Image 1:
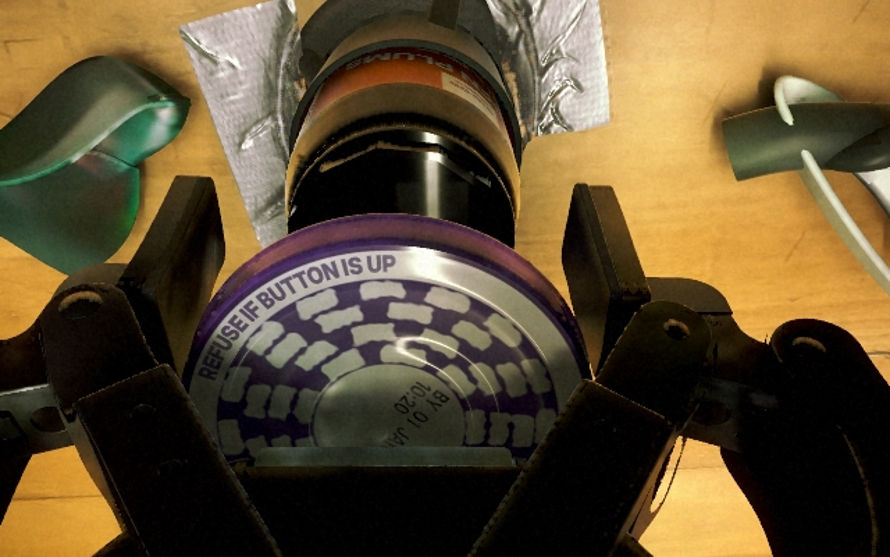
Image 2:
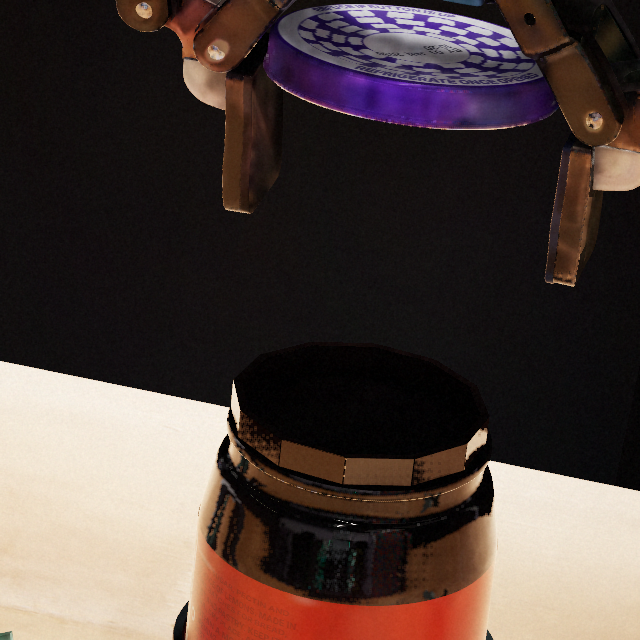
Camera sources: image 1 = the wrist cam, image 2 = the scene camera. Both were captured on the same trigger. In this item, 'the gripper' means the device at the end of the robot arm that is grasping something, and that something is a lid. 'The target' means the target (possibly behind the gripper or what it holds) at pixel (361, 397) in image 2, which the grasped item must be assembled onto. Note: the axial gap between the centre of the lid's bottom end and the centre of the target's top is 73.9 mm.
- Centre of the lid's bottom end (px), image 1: (391, 398)
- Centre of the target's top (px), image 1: (399, 255)
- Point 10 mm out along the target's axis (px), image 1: (398, 273)
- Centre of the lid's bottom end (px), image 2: (411, 82)
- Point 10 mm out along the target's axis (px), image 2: (365, 358)
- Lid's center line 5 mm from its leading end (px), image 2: (414, 61)
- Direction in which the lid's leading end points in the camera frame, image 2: [-0.12, 0.92, 0.37]
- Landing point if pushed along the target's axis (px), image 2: (377, 377)
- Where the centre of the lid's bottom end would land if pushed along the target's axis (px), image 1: (400, 214)

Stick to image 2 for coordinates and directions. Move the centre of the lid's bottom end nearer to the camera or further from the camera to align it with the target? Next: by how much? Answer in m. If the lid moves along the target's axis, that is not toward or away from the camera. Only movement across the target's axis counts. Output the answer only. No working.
Nearer, 0.011 m

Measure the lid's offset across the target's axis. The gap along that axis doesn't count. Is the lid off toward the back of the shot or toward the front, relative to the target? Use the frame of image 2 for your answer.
Toward the back

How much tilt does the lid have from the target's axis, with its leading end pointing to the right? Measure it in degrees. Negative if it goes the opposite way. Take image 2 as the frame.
-1

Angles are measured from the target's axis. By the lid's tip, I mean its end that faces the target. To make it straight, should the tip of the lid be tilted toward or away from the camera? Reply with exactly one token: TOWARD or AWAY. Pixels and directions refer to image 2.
AWAY
